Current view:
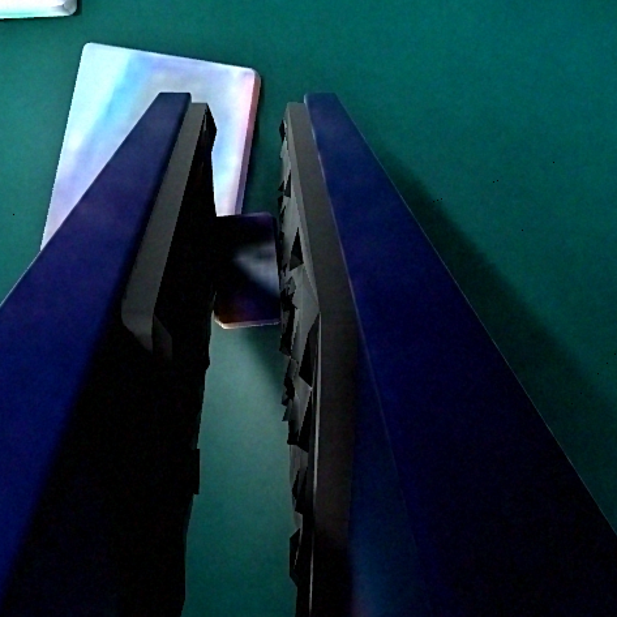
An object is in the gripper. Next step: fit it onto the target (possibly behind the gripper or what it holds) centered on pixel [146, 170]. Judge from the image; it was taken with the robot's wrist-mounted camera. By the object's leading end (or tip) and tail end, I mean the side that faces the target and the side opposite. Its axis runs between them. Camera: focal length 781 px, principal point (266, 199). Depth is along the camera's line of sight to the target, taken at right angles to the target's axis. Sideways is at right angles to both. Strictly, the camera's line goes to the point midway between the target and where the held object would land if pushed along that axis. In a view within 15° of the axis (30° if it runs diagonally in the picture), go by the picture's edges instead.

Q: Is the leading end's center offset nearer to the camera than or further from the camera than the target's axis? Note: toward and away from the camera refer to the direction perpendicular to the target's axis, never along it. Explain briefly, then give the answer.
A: Leading end at (246, 271), target at (146, 170)
Gap along the axis ≈ 15.0 mm
Pushed straight on, it lands at (266, 279)
Its miss has a component of 158.4 px nearer to the camera
Scale that way ≈ 6.56 px/mm
Offset = 158.4 / 6.56 = 24.1 mm
Answer: nearer
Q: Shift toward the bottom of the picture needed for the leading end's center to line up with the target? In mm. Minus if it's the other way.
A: -5.2
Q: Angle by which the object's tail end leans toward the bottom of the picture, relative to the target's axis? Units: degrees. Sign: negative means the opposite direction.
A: -7
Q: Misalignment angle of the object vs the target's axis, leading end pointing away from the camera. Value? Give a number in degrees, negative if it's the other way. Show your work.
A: Leading end at (246, 271)
10 mm back along its center line: (245, 261)
If it were straight, that would be at (229, 264)
The difference has a component of 12.2 px nearer to the camera
At about 8.74 px/mm, that's 12.2 / 8.74 = 1.4 mm
Its tail end leans asin(1.4 / 10) = 8° that way, so its leading end points further from the camera
Answer: 8
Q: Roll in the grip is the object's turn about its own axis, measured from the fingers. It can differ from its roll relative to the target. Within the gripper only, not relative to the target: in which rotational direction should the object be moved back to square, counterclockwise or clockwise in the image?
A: Clockwise
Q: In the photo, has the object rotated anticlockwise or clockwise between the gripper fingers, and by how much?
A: It has rotated 6° anticlockwise between the fingers.
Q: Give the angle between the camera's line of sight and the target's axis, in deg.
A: 22
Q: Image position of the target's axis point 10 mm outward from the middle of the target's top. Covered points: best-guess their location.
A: (123, 155)
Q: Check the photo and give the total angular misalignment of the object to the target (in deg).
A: 10
